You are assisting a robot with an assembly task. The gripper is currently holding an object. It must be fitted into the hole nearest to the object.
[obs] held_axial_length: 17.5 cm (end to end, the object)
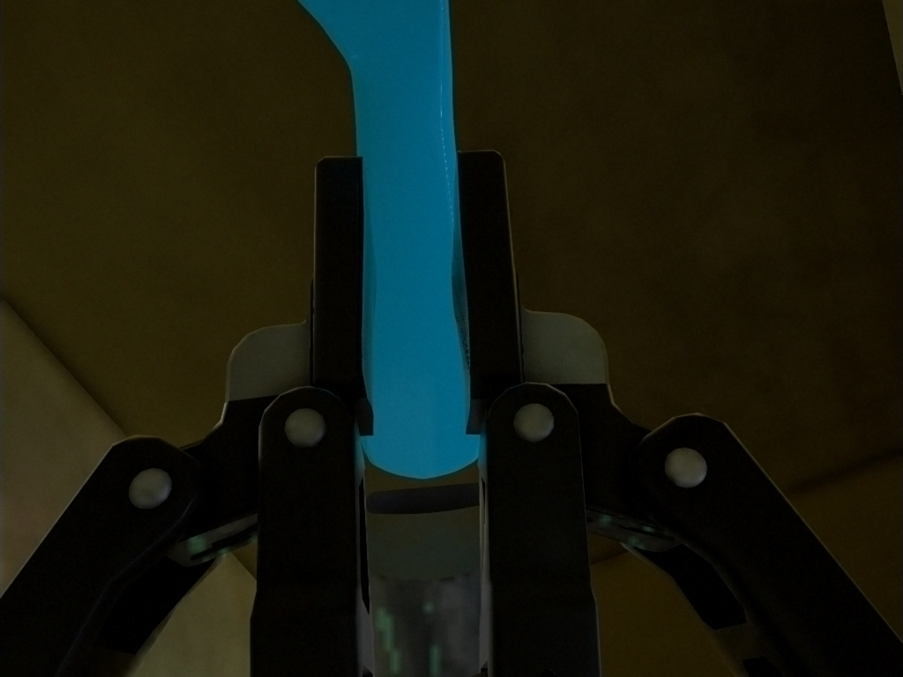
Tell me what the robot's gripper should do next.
Swing the object's tail end 3 degrees to the left and 10 degrees away from the viewer, pivoting on its leading end. Then guide it straight in.
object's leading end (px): (424, 471)
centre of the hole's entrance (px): (430, 499)
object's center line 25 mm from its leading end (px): (419, 389)
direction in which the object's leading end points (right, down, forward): [0.02, 0.74, 0.68]
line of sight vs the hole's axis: 47 degrees
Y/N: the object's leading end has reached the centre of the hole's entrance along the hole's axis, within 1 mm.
no
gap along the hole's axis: 8.7 mm
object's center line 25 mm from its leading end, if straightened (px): (411, 375)
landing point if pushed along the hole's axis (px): (429, 501)
